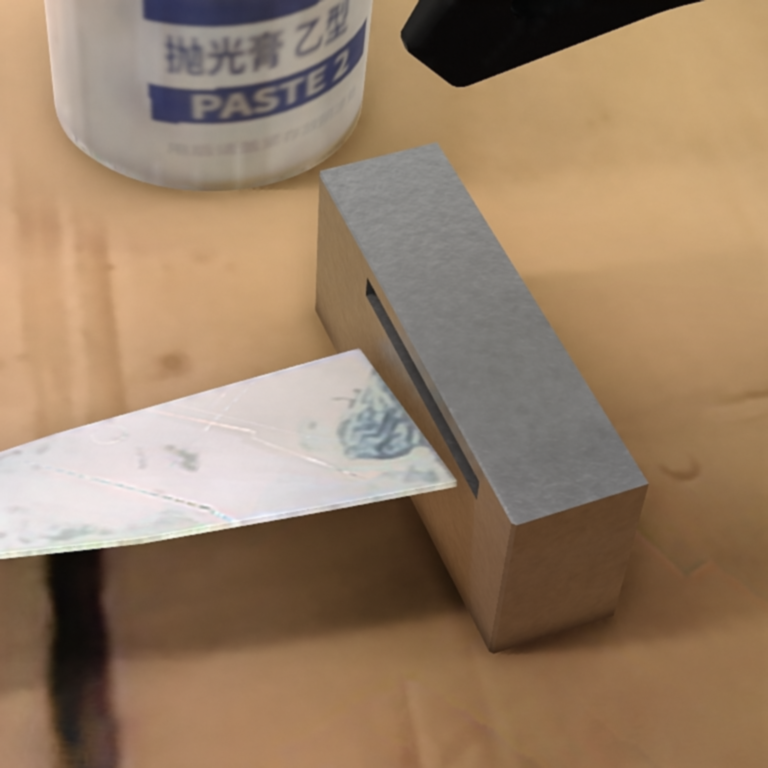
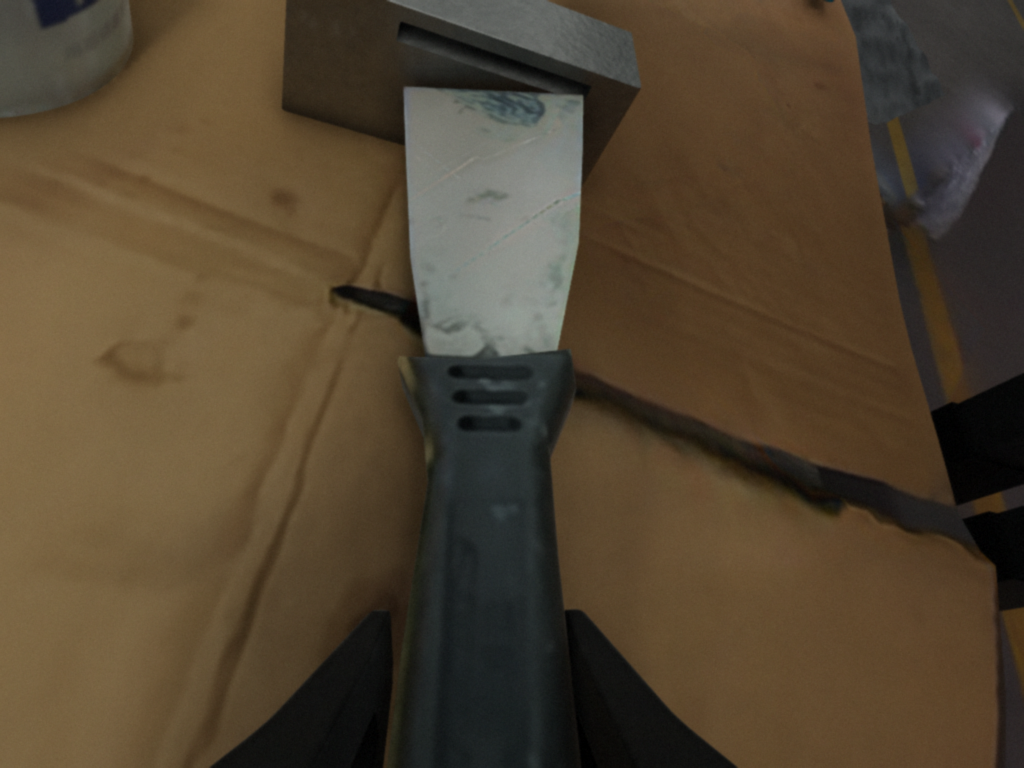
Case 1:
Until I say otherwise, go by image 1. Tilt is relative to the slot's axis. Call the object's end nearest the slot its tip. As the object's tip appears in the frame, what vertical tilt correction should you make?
Tip tilted up
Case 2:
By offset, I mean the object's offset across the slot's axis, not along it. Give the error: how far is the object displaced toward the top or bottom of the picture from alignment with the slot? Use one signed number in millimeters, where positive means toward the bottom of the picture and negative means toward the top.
+4.7 mm
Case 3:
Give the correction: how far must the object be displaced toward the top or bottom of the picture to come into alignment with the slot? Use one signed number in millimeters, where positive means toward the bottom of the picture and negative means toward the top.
-4.7 mm
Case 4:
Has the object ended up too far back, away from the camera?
Yes
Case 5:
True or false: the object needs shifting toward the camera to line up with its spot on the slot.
True
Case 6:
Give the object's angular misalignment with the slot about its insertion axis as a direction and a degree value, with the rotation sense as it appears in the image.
anticlockwise 17.1 deg
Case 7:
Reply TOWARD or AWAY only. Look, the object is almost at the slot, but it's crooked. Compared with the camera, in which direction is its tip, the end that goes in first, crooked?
AWAY
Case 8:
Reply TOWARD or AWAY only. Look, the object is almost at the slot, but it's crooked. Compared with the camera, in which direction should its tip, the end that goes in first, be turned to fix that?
TOWARD
